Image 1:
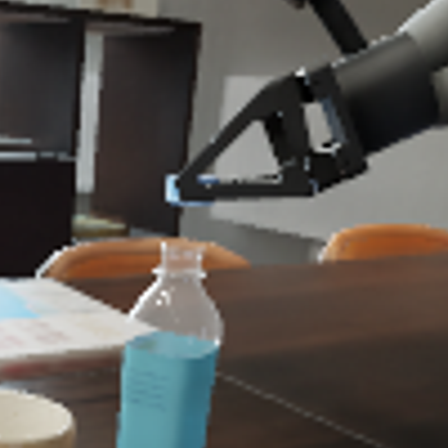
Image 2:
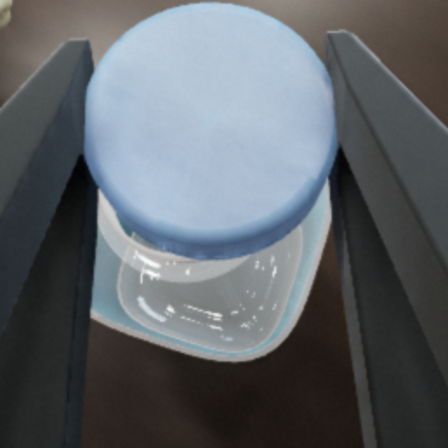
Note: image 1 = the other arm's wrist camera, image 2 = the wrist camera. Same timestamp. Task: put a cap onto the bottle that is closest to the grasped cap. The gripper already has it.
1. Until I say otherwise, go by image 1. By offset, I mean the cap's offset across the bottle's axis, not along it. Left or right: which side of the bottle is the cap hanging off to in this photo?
right
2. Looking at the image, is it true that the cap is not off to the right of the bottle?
No
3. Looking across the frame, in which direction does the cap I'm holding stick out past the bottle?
To the right.
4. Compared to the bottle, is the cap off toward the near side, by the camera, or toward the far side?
Toward the far side, 6.4 mm.
